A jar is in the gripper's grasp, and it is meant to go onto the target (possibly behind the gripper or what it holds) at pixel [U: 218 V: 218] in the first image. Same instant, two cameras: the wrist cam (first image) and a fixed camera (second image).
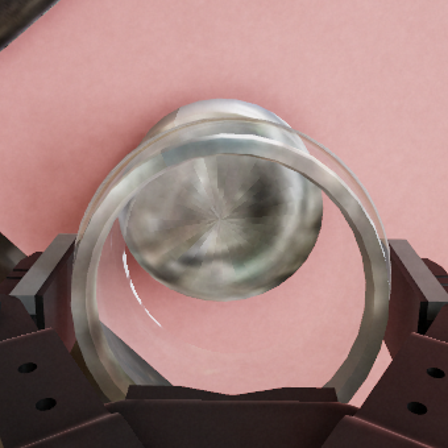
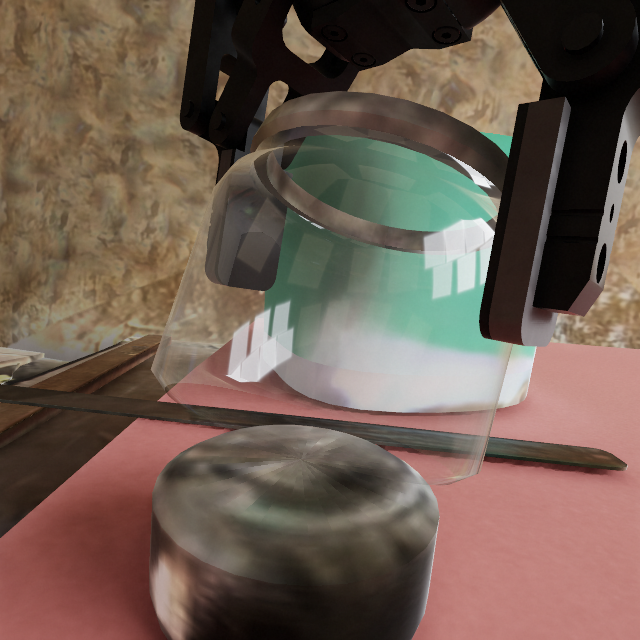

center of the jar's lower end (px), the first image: x=234, y=245
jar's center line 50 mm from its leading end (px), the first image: x=231, y=282
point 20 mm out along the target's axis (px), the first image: x=216, y=246
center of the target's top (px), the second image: x=300, y=460
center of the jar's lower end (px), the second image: x=310, y=425
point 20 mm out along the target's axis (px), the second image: x=308, y=384
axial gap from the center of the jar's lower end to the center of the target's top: 11.9 mm
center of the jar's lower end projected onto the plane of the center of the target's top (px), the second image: x=305, y=472
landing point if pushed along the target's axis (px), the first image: x=234, y=229

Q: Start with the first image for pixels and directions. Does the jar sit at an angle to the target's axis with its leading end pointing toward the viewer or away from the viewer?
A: away

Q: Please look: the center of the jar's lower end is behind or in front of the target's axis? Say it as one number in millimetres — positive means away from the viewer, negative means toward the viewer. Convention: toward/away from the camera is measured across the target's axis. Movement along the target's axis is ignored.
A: 3.5

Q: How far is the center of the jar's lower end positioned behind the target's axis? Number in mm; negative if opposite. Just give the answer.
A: 3.5

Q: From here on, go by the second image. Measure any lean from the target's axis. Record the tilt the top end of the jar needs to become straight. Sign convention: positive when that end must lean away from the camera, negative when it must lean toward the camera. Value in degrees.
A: -13°

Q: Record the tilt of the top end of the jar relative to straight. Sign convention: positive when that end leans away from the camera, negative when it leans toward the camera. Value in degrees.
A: 13°
